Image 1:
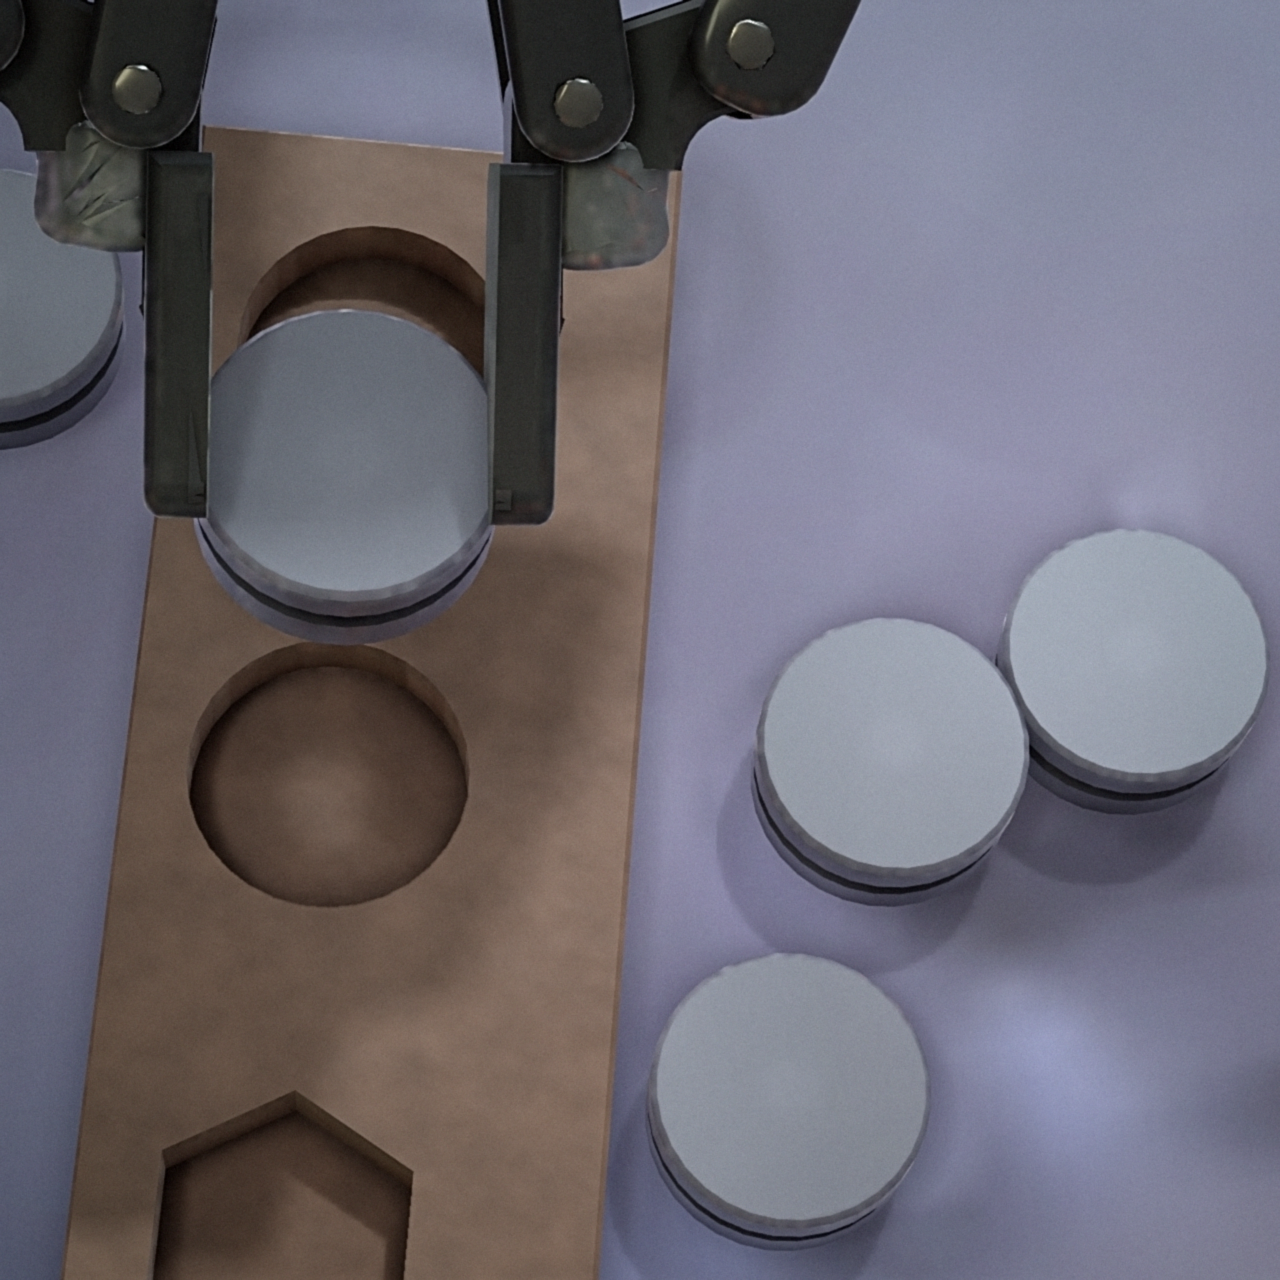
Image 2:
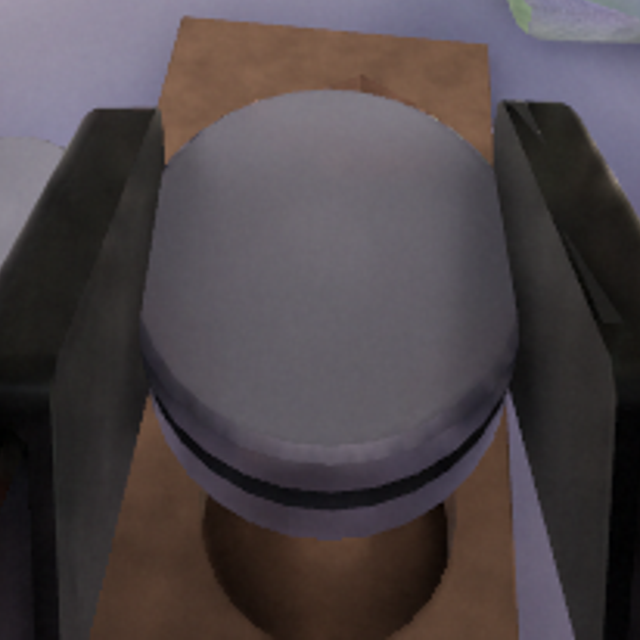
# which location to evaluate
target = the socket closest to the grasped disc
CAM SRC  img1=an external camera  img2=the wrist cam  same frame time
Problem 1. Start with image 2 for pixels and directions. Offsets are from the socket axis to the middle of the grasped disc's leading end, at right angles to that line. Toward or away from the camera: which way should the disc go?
Away from the camera

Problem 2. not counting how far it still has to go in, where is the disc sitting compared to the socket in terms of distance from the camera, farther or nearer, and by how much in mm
nearer, 10.6 mm

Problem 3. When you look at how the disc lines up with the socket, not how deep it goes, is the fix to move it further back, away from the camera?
Yes

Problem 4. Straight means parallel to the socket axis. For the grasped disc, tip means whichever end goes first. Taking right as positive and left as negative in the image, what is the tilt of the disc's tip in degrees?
2°

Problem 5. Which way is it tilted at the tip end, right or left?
right

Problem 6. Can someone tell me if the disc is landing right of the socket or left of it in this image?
It's landing left of it.

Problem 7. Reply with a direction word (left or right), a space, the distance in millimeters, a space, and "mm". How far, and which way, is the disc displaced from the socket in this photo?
left 1.3 mm
